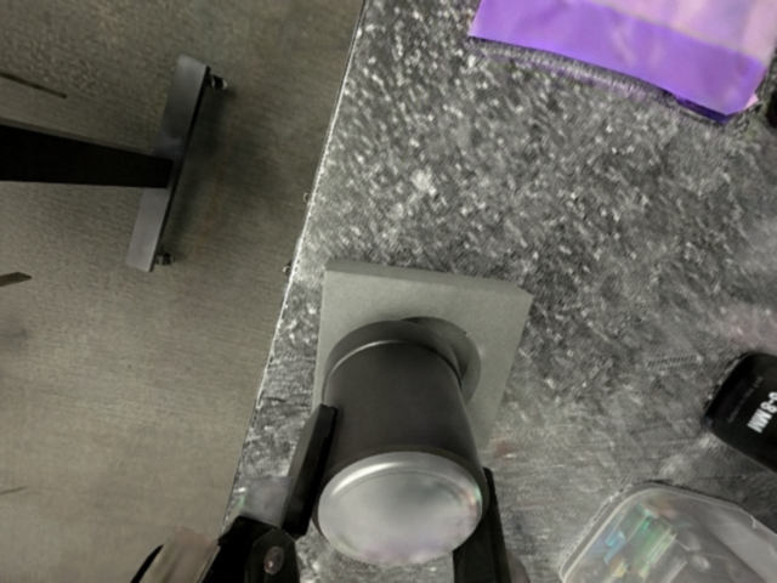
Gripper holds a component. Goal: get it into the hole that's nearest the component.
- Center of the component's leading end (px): (391, 379)
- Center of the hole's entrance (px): (417, 377)
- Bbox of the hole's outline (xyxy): [351, 316, 480, 429]
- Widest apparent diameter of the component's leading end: 135 px
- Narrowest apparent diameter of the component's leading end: 109 px
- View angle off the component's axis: 39°
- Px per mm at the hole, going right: 1.7
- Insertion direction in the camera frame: [-0.12, -0.31, 0.94]
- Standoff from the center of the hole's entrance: 10.0 mm
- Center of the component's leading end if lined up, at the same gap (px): (421, 387)
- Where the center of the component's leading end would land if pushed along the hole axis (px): (389, 369)
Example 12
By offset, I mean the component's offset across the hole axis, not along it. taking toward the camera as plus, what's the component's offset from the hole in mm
+11.2 mm
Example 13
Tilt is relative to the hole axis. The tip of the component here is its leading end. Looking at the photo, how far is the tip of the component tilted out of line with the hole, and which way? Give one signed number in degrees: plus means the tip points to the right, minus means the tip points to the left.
5°
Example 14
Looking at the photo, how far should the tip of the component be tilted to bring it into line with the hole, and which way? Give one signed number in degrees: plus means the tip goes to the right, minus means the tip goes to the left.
-5°
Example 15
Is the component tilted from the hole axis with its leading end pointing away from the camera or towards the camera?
Towards
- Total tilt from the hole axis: 7°
